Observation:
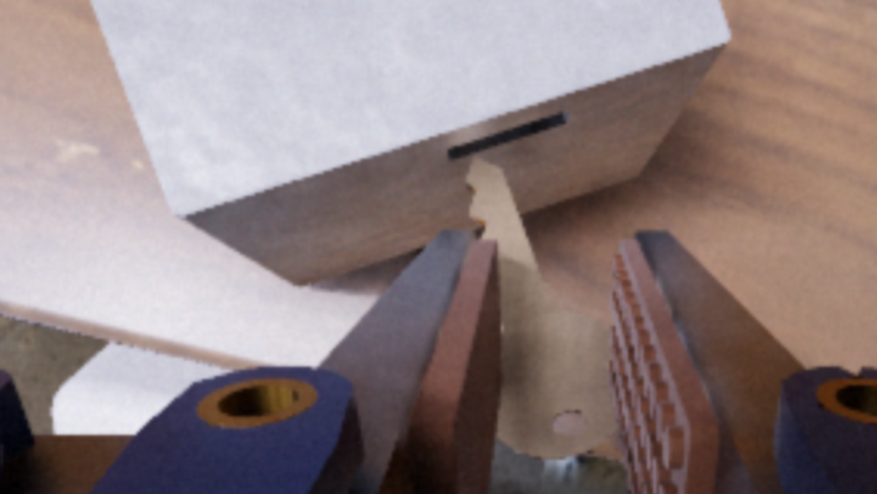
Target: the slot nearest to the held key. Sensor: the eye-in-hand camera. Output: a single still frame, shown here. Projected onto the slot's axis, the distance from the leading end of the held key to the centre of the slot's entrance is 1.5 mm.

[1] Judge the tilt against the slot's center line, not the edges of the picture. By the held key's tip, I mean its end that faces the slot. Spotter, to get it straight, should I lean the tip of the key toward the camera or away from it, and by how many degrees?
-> Toward the camera, 9.6°

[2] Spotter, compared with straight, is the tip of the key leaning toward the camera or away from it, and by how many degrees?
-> Away from the camera, 9.6°
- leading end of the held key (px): (476, 159)
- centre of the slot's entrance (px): (508, 135)
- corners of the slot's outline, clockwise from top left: (447, 149), (570, 109), (566, 123), (449, 161)
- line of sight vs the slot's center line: 72.7 degrees
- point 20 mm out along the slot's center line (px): (554, 268)
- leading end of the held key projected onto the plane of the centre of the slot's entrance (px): (472, 148)
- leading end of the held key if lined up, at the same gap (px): (512, 146)
